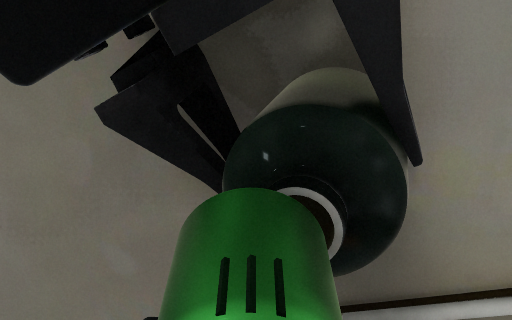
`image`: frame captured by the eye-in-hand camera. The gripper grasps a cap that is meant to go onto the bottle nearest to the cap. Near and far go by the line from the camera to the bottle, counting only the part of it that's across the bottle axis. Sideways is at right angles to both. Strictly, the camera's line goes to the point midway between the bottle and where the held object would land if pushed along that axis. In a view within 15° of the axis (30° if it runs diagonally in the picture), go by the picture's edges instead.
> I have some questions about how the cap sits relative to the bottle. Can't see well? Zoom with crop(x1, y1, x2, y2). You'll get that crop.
crop(140, 80, 380, 320)
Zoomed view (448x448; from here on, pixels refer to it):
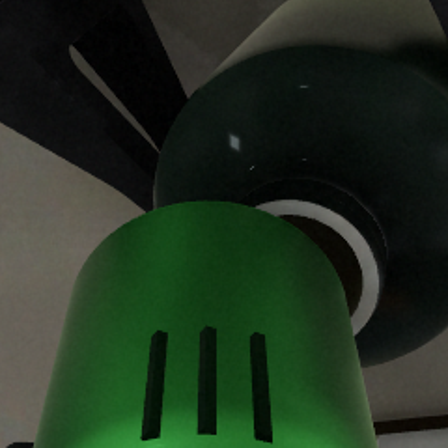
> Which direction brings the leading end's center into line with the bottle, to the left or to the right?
Right
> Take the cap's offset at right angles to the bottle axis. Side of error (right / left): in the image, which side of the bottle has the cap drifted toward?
Left
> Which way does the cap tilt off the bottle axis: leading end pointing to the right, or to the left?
Left
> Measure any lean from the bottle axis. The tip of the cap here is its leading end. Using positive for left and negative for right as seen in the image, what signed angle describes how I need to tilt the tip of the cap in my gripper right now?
-14.8°
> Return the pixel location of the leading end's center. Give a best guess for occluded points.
[208, 324]
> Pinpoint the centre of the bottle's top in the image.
[293, 281]
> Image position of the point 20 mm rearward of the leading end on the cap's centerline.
[206, 423]
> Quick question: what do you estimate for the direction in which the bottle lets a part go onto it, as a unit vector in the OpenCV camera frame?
[0.24, -0.31, 0.92]
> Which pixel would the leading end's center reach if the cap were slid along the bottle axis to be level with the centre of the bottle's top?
[243, 257]
